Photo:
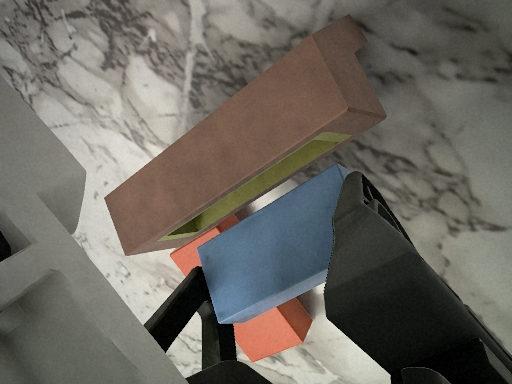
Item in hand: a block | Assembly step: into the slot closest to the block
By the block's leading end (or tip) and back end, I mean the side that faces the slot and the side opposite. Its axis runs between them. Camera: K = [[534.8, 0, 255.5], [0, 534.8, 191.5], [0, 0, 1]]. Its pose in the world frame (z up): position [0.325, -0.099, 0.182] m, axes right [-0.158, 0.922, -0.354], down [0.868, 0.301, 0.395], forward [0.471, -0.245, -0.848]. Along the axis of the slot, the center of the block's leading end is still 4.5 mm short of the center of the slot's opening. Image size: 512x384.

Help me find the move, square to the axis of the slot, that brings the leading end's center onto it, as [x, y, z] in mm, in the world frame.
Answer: [-10.9, -1.6, 18.5]
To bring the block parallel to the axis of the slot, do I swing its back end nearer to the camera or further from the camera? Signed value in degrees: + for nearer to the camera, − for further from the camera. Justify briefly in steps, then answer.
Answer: If it were straight, the block would be seen about 79° from end-on
It's seen about 68° from end-on
Its back end leans 79 - 68 = 11° nearer to the camera, so its leading end points further from the camera
Answer: -11
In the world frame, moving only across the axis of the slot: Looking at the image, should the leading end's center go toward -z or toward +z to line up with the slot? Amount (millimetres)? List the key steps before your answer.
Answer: Move to the right ≈ -4.6 mm, along [-0.50, 0.72, -0.48]
Move further from the camera ≈ -21.0 mm, along [0.63, -0.08, -0.77]
z: -4.6 × -0.48 + -21.0 × -0.77 = 18.4 mm
Answer: +z, 18.4 mm
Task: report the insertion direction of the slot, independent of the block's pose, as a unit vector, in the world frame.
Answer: [-0.60, -0.69, -0.41]
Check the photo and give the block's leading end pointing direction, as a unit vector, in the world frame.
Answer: [-0.50, -0.65, -0.58]
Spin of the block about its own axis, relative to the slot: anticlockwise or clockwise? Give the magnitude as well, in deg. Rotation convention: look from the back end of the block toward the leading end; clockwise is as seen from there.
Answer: clockwise, 6°
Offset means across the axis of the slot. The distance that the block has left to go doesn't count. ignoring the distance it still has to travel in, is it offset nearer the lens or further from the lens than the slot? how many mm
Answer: further from the lens, 21.0 mm
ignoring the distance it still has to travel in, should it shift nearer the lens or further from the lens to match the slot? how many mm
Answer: nearer the lens, 21.0 mm
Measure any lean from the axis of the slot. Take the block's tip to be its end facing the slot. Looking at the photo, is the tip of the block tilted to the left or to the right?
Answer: To the right.
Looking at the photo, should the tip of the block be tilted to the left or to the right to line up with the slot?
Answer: To the left.
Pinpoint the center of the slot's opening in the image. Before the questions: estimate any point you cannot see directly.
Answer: (248, 191)
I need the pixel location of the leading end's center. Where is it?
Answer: (272, 211)
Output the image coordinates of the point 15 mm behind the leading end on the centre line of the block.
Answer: (287, 250)
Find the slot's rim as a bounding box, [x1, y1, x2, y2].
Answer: [166, 139, 339, 236]
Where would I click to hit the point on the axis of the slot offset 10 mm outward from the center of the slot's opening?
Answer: (261, 221)
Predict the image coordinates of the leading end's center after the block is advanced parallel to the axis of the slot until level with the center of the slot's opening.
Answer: (267, 199)
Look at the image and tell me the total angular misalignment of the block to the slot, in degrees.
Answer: 11°
